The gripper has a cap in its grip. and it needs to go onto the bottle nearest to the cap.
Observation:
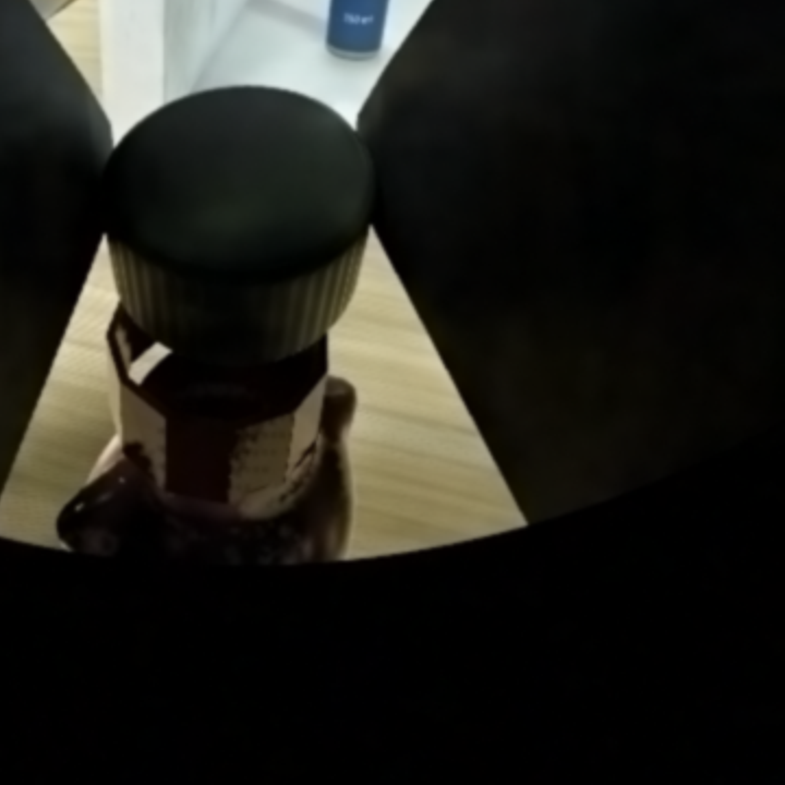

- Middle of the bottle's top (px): (217,328)
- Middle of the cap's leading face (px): (235,248)
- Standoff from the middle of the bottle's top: 9.3 mm
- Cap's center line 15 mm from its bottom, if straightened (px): (240,167)
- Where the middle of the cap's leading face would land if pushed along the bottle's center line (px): (232,293)
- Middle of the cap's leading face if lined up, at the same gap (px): (220,282)
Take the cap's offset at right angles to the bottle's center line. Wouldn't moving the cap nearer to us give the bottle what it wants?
Yes
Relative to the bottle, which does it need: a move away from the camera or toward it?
toward
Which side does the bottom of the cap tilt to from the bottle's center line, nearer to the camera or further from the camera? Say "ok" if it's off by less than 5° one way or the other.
Further
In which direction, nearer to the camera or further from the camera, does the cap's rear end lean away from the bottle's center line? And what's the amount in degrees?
15.8° nearer
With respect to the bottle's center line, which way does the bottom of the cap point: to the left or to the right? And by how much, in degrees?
3.0° right
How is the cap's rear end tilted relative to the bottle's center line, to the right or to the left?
Left
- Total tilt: 16.1°
